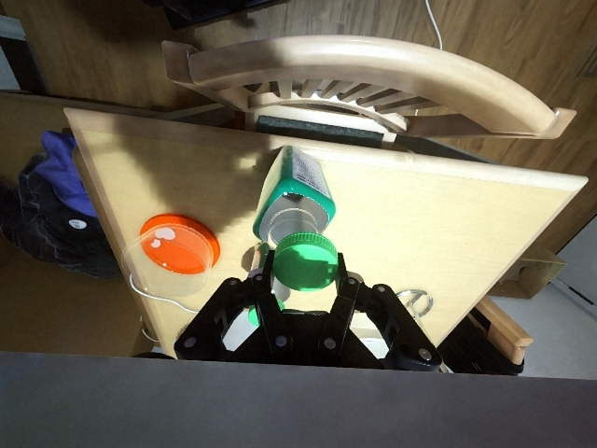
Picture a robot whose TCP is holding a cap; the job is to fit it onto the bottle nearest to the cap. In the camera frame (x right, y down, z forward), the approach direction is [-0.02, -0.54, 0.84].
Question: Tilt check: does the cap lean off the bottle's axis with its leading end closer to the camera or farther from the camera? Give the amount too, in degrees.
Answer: closer, 1°

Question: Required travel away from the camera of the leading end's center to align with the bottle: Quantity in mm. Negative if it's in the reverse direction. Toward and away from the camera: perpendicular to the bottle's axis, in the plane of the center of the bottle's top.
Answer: -3.8

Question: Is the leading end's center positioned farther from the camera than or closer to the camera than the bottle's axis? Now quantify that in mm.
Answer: farther, 3.8 mm

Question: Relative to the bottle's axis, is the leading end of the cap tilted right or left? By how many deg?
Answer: right, 5°
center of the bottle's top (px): [293, 232]
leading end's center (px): [305, 257]
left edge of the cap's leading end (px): [274, 256]
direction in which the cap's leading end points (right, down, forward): [0.06, -0.56, 0.83]
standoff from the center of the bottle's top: 36.0 mm
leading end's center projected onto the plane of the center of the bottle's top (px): [304, 234]
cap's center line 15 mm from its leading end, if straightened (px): [306, 268]
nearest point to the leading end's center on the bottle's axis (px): [293, 254]
